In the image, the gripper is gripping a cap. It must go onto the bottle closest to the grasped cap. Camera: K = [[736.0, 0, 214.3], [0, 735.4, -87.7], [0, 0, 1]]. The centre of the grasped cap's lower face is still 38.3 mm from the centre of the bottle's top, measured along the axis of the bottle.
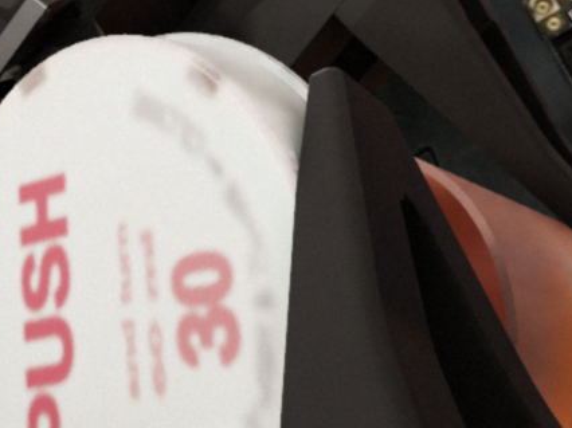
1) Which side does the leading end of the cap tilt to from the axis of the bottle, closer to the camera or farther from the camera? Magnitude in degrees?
15° farther
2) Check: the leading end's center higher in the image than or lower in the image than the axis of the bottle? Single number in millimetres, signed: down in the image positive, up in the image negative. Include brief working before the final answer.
Leading end at [176, 267], bottle at [364, 313]
Gap along the axis ≈ 38.3 mm
Pushed straight on, it lands at [362, 309]
Its miss has a component of 3.6 px up in the image
Scale that way ≈ 7.22 px/mm
Offset = 3.6 / 7.22 = 0.5 mm
Final answer: -0.5
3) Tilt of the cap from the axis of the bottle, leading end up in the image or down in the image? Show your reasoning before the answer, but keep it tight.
Leading end at [176, 267]
10 mm back along its center line: [124, 280]
If it were straight, that would be at [113, 253]
The difference has a component of 24.2 px down in the image
At about 9.44 px/mm, that's 24.2 / 9.44 = 2.6 mm
Its rear end leans asin(2.6 / 10) = 15° that way, so its leading end points up in the image
Final answer: Up
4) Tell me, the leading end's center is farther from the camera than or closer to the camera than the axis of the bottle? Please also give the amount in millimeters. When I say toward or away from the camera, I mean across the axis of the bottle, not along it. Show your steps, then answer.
Leading end at [176, 267], bottle at [364, 313]
Gap along the axis ≈ 38.3 mm
Pushed straight on, it lands at [362, 309]
Its miss has a component of 1.8 px farther from the camera
Scale that way ≈ 5.32 px/mm
Offset = 1.8 / 5.32 = 0.3 mm
Final answer: 0.3 mm farther
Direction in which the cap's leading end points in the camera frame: [0.56, 0.23, 0.79]
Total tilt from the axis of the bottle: 21°
